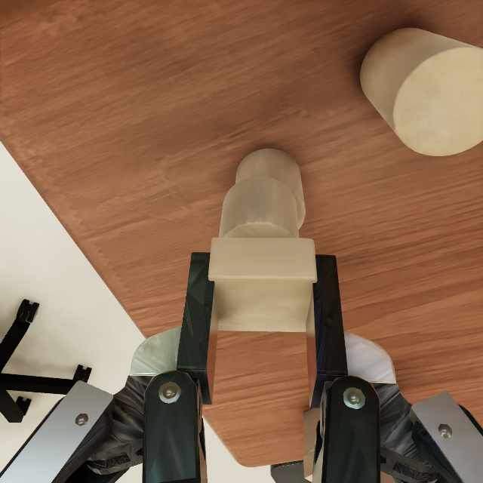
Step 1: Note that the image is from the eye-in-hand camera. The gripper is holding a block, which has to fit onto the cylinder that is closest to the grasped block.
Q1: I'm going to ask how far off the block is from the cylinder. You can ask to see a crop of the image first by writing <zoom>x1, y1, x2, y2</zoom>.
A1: <zoom>150, 90, 390, 330</zoom>
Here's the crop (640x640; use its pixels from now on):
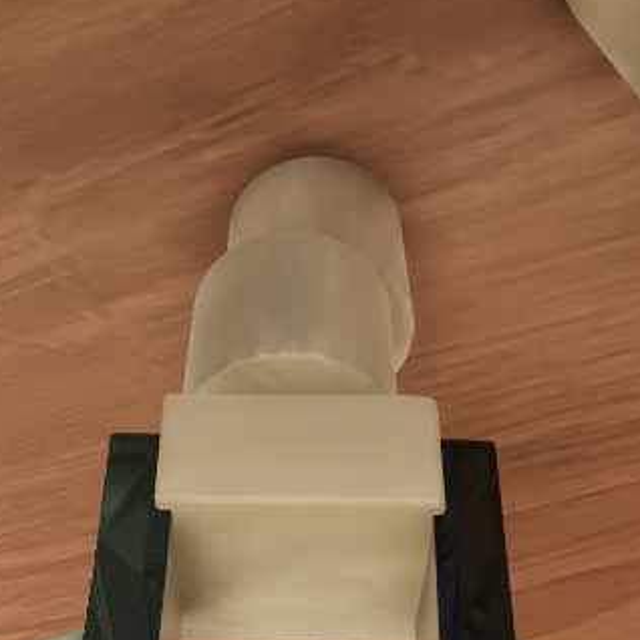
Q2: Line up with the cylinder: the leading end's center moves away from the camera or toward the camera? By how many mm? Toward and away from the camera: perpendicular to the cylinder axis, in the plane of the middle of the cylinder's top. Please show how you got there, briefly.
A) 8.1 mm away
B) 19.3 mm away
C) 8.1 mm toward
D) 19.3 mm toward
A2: Leading end at [301, 473], cylinder at [287, 442]
Gap along the axis ≈ 15.3 mm
Pushed straight on, it lands at [301, 392]
Its miss has a component of 49.9 px toward the camera
Scale that way ≈ 6.14 px/mm
Offset = 49.9 / 6.14 = 8.1 mm
Answer: A
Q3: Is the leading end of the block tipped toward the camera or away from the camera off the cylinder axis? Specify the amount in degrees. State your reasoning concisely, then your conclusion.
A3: If it were straight, the block would be seen about 41° from end-on
It's seen about 53° from end-on
Its back end leans 53 - 41 = 12° away from the camera, so its leading end points toward the camera
Answer: 12° toward
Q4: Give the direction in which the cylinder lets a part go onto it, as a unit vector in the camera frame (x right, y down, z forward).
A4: [0.03, -0.62, 0.79]
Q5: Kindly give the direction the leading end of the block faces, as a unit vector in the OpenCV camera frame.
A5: [0.03, -0.76, 0.65]
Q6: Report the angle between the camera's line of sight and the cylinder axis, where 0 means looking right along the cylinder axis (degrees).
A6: 40
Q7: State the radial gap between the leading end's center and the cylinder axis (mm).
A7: 8.3
